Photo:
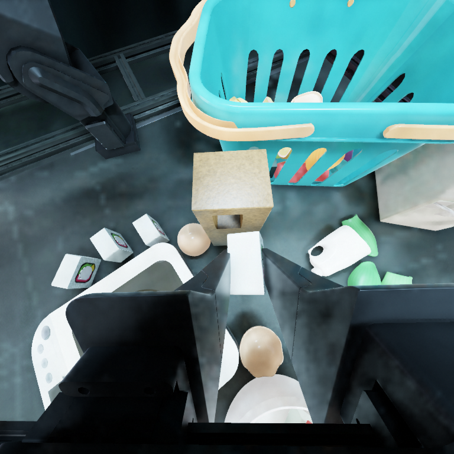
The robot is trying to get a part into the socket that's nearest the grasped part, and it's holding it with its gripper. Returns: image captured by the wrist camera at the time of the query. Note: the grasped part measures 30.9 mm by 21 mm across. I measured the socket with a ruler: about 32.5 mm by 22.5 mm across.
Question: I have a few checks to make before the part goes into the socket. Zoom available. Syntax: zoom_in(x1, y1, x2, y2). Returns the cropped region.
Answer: zoom_in(180, 140, 350, 310)
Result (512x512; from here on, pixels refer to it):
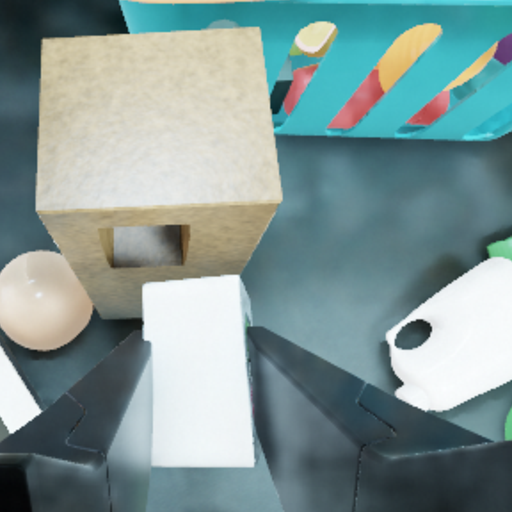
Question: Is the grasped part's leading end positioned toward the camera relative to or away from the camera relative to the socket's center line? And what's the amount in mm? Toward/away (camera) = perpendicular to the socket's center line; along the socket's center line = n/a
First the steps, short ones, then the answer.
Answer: Leading end at (201, 291), socket at (145, 249)
Gap along the axis ≈ 14.8 mm
Pushed straight in, it lands at (197, 232)
Its miss has a component of 14.0 px toward the camera
Scale that way ≈ 1.36 px/mm
Offset = 14.0 / 1.36 = 10.3 mm
Answer: Toward, 10.3 mm
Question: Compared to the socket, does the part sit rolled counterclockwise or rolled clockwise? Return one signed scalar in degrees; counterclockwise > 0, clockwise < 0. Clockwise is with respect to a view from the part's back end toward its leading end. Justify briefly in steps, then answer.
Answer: Across its leading end, its midline runs from (159, 294) to (244, 287)
Matched to the socket, that would run from (158, 293) to (244, 289)
So it's rolled about 14° counterclockwise
Answer: 14
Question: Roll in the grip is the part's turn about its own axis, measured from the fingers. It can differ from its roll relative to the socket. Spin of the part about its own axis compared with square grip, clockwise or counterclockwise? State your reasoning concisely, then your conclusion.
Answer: Across its leading end, its midline runs from (159, 294) to (244, 287)
Square in the fingers, that would run from (158, 293) to (244, 289)
So it's rolled about 13° counterclockwise
Answer: Counterclockwise
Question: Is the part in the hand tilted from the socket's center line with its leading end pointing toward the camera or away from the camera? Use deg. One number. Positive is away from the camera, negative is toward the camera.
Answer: -3
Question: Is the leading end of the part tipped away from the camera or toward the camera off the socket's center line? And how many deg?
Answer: Toward, 3°
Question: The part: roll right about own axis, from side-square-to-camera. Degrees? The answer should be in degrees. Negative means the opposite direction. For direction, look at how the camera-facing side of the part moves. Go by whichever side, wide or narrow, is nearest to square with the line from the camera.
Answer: -9
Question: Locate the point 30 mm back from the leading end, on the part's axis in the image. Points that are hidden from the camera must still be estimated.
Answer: (210, 426)
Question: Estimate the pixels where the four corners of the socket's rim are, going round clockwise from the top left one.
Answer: (95, 228), (191, 223), (185, 265), (109, 268)
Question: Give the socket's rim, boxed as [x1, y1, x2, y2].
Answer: [95, 223, 191, 268]
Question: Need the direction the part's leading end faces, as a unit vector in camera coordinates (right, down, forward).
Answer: [-0.03, -0.97, 0.26]
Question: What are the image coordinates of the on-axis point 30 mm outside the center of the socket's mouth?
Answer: (150, 364)
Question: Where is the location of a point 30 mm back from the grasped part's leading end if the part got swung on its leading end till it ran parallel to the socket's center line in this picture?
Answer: (211, 427)
